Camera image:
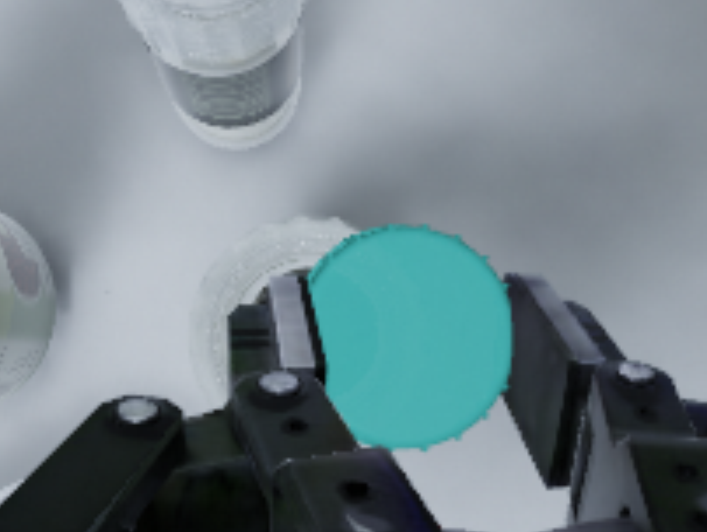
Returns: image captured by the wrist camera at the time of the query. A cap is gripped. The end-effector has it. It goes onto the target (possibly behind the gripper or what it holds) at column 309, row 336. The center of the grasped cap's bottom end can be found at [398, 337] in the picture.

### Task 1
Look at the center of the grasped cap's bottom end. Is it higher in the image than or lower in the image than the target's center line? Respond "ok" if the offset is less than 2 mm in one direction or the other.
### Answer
ok
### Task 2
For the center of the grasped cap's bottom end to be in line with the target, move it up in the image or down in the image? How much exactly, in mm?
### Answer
up, 0.6 mm
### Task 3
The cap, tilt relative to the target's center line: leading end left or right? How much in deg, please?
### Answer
left, 4°
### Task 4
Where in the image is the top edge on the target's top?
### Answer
[308, 213]
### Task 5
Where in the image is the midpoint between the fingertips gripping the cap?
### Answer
[400, 328]
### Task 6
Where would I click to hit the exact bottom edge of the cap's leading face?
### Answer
[398, 449]
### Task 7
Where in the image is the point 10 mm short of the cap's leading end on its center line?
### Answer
[409, 338]
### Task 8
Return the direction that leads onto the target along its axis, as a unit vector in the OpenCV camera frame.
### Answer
[0.08, 0.12, 0.99]
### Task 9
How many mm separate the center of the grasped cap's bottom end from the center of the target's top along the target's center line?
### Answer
Unclear from nearly end-on: about 5 to 25 mm. A look from the side would settle it.
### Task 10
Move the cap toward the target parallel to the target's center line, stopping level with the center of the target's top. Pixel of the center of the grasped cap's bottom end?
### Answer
[393, 338]
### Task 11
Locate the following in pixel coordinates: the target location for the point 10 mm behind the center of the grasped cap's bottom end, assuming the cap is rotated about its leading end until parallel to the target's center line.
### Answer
[405, 336]
